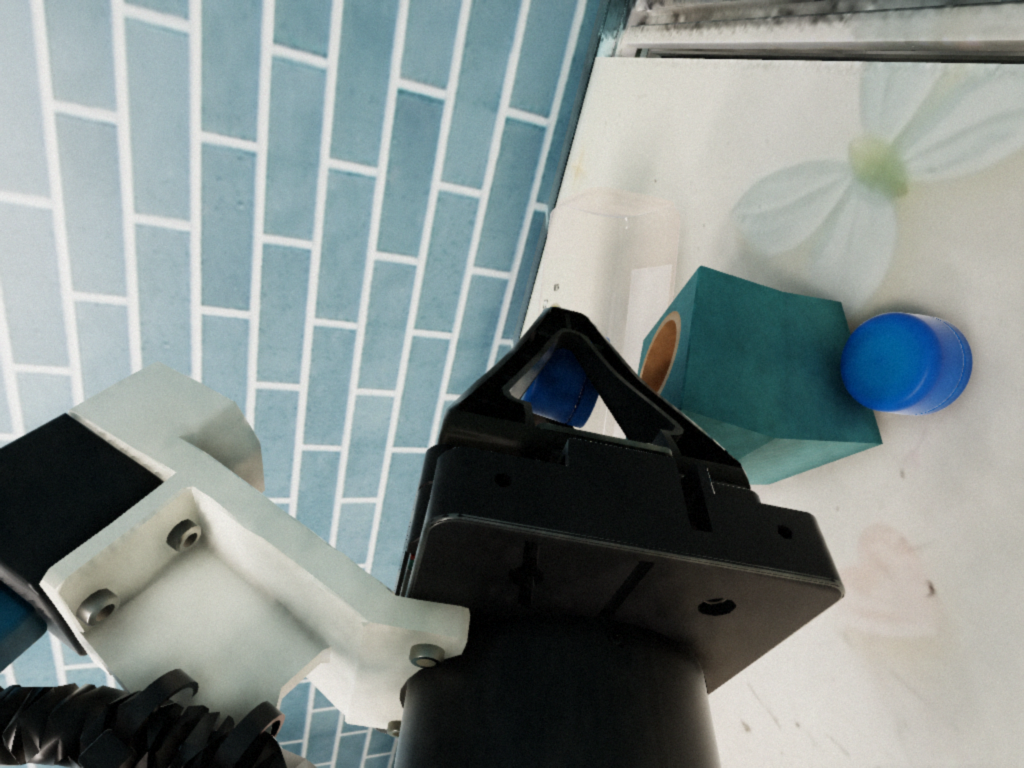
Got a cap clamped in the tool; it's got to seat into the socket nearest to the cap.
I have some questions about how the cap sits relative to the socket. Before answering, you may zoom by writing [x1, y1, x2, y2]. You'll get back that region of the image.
[470, 230, 830, 590]
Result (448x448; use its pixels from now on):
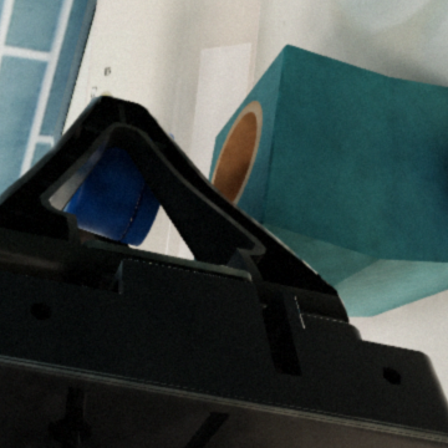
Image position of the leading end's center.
(154, 190)
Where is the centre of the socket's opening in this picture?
(232, 165)
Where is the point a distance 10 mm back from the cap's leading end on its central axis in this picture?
(117, 178)
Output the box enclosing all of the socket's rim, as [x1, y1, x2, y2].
[211, 111, 256, 217]
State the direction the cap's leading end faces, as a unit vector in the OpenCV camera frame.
[0.96, 0.29, 0.03]
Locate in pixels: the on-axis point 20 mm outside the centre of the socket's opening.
(166, 144)
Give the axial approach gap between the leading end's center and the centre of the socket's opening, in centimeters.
2.30
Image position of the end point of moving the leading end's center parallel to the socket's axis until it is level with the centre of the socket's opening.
(238, 216)
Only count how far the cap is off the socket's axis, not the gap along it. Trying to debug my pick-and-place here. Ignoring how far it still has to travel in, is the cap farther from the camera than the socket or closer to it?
Closer
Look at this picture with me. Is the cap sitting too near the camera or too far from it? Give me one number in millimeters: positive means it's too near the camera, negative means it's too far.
+21.7 mm
